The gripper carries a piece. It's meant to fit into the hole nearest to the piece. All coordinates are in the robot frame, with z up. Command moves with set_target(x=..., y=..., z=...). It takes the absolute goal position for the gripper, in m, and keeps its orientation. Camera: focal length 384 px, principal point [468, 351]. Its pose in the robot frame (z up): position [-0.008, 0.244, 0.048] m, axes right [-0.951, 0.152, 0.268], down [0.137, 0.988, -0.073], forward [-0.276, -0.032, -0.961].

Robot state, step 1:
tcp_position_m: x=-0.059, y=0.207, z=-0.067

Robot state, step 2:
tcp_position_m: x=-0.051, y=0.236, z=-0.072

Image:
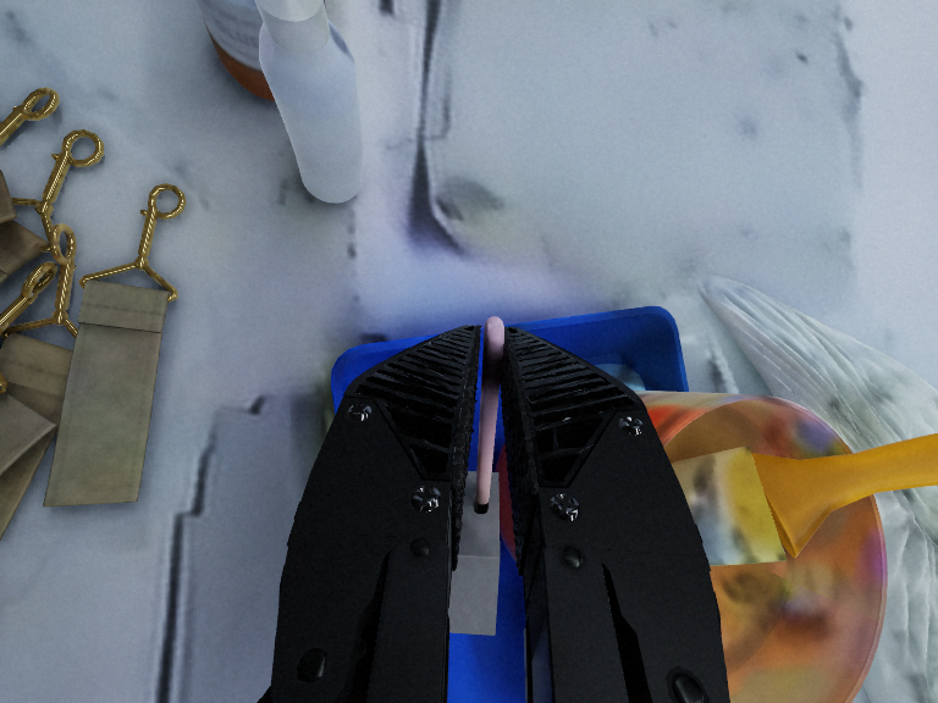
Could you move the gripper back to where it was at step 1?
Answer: set_target(x=-0.059, y=0.207, z=-0.067)

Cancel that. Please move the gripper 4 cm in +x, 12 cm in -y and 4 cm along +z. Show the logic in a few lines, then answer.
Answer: Now at x=-0.051, y=0.236, z=-0.072
Move by x=0.040, y=-0.120, z=0.040
x: -0.051 + 0.040 = -0.011
y: 0.236 - 0.120 = 0.116
z: -0.072 + 0.040 = -0.032
Answer: set_target(x=-0.011, y=0.116, z=-0.032)
